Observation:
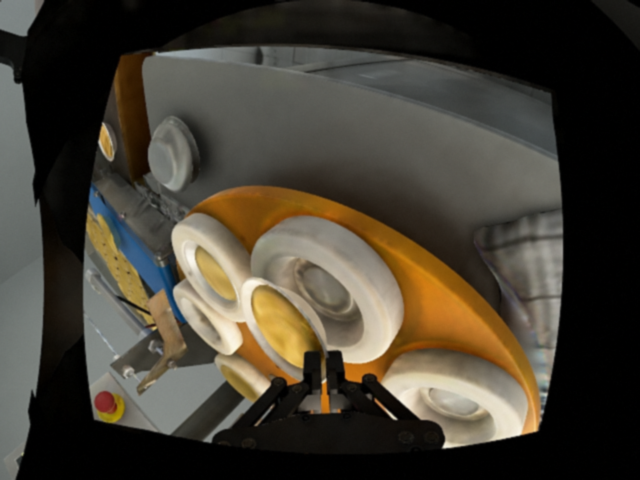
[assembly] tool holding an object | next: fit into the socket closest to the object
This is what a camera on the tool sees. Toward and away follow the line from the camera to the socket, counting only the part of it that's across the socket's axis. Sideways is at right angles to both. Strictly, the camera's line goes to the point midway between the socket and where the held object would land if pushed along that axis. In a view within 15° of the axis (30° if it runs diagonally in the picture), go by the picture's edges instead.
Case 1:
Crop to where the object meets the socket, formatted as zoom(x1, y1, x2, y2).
zoom(210, 210, 410, 410)
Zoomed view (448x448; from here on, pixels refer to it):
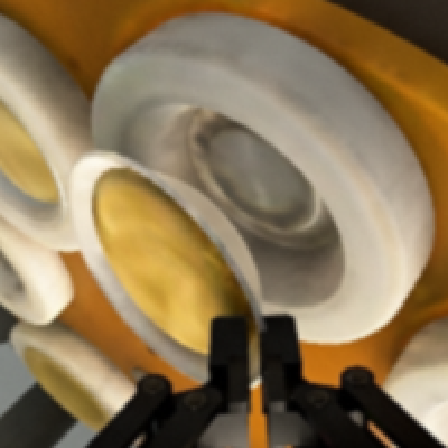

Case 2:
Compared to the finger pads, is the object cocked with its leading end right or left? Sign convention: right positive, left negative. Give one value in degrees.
43

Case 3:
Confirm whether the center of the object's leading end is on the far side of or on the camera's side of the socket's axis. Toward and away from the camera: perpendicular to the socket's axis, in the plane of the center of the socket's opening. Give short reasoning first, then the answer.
Leading end at [195, 250], socket at [231, 215]
Gap along the axis ≈ 12.0 mm
Pushed straight in, it lands at [221, 223]
Its miss has a component of 12.5 px away from the camera
Scale that way ≈ 1.88 px/mm
Offset = 12.5 / 1.88 = 6.6 mm
Answer: far side

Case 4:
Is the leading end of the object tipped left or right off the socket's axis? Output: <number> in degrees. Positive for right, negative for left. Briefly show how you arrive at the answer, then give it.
Leading end at [195, 250]
10 mm back along its center line: [169, 270]
If it were straight, that would be at [172, 274]
The difference has a component of 5.0 px left
At about 3.79 px/mm, that's 5.0 / 3.79 = 1.3 mm
Its back end leans asin(1.3 / 10) = 7° that way, so its leading end points right
Answer: 7
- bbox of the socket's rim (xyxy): [133, 105, 343, 308]
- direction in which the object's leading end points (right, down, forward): [0.66, -0.39, 0.64]
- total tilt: 8°
